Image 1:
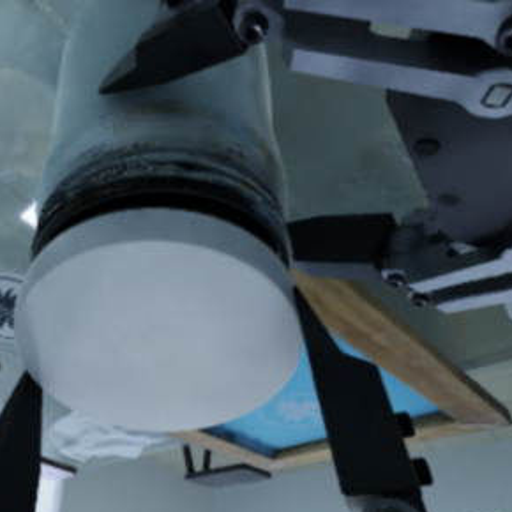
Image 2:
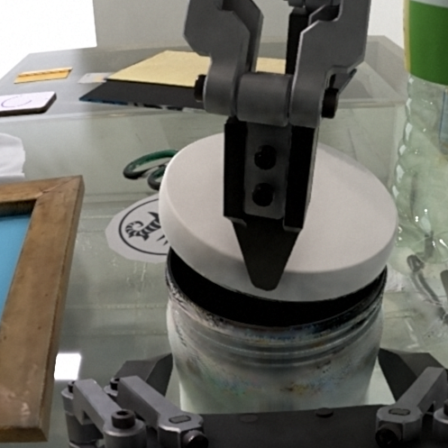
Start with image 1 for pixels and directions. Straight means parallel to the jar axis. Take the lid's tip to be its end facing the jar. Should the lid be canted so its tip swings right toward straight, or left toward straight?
Left
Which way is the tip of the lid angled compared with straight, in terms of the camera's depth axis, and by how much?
Away from the camera, 11°
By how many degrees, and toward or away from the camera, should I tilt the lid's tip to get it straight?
11 degrees, toward the camera.
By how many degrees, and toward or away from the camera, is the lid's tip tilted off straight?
11 degrees, away from the camera.
